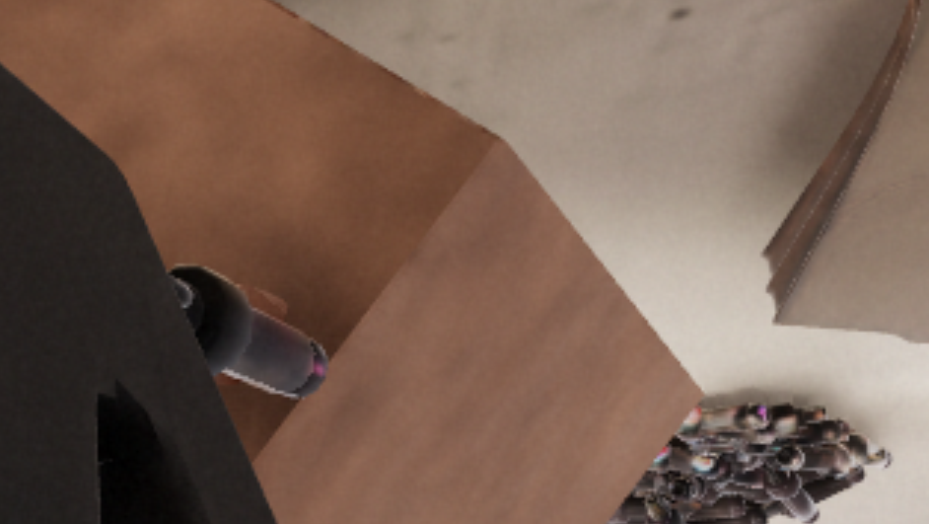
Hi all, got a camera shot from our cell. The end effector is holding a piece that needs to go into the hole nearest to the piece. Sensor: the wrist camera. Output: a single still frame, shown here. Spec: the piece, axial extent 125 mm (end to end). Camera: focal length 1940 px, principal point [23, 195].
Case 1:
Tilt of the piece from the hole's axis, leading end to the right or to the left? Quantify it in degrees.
right, 4 degrees
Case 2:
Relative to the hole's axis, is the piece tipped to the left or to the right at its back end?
left
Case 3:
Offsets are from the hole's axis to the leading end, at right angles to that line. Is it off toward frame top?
No
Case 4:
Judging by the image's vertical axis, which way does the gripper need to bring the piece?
Up
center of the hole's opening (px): [235, 332]
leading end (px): [304, 370]
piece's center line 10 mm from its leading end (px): [223, 331]
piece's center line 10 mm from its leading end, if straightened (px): [235, 318]
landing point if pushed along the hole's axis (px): [314, 377]
